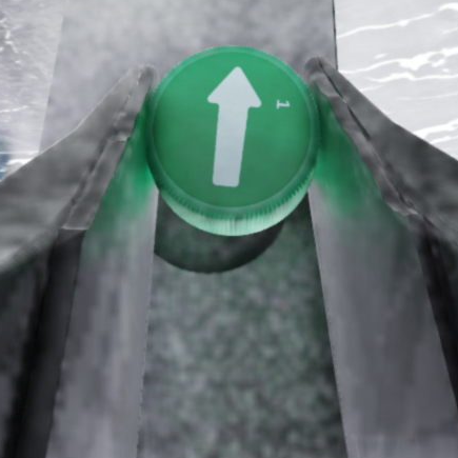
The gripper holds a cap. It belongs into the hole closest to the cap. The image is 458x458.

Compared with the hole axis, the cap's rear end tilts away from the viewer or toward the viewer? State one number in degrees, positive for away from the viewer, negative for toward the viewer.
-5
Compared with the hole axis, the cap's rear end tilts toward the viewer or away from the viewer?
Toward
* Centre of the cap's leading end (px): (232, 147)
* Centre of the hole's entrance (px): (209, 186)
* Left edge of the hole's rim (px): (128, 196)
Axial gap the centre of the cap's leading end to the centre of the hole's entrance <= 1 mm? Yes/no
No
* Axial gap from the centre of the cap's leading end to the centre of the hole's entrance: 19 mm
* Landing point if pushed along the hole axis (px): (235, 183)
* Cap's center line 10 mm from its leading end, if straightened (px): (231, 125)
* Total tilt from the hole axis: 5 degrees
